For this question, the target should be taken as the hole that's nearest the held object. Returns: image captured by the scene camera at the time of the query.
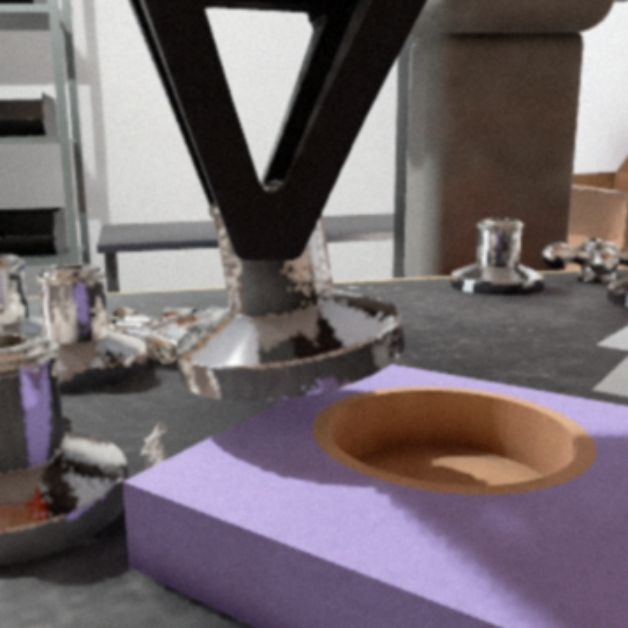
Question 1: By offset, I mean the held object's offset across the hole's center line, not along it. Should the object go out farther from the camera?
No
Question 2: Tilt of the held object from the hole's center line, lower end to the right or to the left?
Right
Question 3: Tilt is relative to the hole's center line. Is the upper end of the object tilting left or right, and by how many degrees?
Left, 8.1 degrees
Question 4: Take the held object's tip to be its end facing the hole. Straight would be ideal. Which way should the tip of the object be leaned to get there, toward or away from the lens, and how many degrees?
Toward the lens, 3.0°
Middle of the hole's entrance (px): (447, 429)
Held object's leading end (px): (291, 356)
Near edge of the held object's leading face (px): (277, 400)
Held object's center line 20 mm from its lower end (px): (278, 279)
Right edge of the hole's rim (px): (573, 434)
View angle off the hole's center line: 67.9 deg
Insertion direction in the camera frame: [0.02, 0.97, 0.23]
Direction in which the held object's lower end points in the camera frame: [0.17, 0.95, 0.26]
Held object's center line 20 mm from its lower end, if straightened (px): (290, 277)
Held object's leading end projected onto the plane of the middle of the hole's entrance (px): (291, 415)
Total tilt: 8.7 deg
